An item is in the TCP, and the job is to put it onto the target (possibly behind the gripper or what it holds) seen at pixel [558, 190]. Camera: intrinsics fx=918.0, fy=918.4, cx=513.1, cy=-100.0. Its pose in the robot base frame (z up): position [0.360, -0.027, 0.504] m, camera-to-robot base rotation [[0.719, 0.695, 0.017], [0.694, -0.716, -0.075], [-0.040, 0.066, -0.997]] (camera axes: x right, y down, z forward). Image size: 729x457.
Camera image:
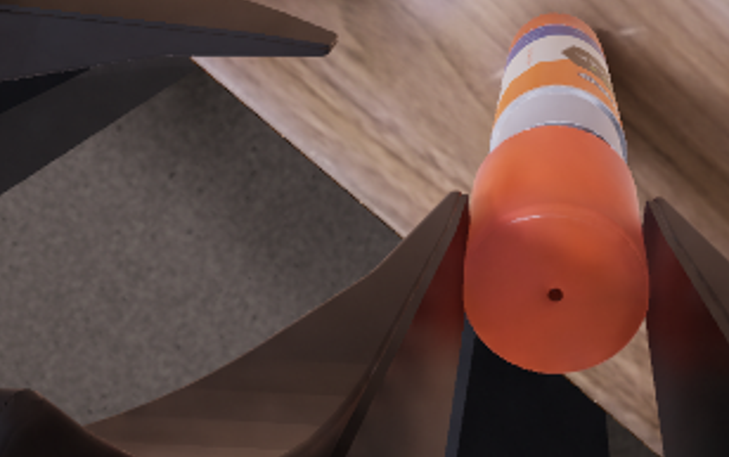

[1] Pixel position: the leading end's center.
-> [554, 201]
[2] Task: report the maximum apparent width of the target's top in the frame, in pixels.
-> 142
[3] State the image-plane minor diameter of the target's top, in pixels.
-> 136
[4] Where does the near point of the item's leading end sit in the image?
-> [552, 124]
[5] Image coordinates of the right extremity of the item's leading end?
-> [636, 201]
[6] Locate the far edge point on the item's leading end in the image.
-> [555, 275]
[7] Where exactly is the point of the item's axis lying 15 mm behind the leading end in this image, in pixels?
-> [554, 254]
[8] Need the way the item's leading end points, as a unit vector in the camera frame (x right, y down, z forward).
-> [0.04, -0.20, 0.98]
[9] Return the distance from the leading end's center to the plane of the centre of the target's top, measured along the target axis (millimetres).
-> 9
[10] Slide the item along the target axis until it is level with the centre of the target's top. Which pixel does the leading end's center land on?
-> [553, 180]
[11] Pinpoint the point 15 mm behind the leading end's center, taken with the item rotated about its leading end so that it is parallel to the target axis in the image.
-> [554, 241]
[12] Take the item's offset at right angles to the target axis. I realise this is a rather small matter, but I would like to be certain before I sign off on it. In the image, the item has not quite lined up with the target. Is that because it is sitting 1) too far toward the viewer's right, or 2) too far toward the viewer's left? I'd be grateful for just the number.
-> 2
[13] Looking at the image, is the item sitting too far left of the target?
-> Yes
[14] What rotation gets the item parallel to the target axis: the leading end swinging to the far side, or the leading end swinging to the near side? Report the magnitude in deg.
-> 7.7 degrees to the far side
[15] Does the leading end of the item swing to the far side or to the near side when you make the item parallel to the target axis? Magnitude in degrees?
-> 7.7 degrees to the far side
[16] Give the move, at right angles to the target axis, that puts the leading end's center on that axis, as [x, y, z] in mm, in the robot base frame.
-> [1.9, -0.7, 0.0]
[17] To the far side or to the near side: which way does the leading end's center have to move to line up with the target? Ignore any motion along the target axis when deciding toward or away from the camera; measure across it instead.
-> far side
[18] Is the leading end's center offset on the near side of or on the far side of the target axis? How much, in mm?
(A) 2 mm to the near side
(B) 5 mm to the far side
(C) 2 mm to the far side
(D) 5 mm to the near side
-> A
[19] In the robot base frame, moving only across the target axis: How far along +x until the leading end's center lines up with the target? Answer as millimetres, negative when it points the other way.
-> 2
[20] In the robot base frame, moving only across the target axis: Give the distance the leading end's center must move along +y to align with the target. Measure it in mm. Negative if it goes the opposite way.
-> -1
